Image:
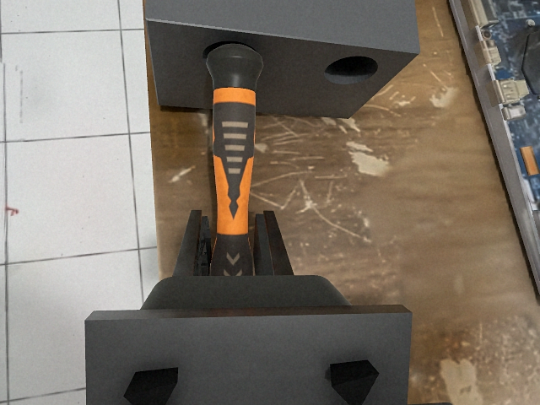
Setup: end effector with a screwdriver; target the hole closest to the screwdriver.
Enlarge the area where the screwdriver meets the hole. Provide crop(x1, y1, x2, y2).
crop(40, 0, 370, 330)
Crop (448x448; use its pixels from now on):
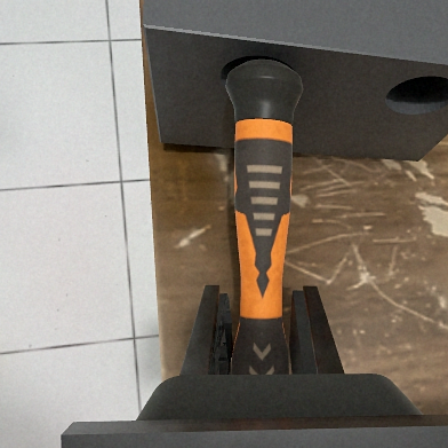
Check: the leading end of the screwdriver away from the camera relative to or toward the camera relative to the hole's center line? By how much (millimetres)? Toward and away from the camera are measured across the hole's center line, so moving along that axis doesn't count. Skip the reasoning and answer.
toward, 9.1 mm
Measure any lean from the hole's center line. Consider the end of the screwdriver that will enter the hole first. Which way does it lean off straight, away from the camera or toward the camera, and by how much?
Toward the camera, 15°
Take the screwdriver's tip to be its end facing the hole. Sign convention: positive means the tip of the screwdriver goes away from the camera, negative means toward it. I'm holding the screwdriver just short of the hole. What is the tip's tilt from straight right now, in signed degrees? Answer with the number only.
-15
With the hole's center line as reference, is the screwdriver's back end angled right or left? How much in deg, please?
left, 2°
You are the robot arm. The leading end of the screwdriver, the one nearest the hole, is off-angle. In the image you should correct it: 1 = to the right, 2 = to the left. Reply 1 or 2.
2
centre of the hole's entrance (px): (258, 79)
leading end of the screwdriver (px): (264, 62)
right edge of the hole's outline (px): (297, 80)
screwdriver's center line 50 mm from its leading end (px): (262, 251)
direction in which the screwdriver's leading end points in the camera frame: [0.02, -1.00, -0.07]
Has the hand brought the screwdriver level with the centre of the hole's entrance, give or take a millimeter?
yes
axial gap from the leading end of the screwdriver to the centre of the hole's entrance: 0.8 mm
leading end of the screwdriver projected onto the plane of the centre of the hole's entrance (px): (264, 60)
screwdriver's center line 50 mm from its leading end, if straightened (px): (267, 246)
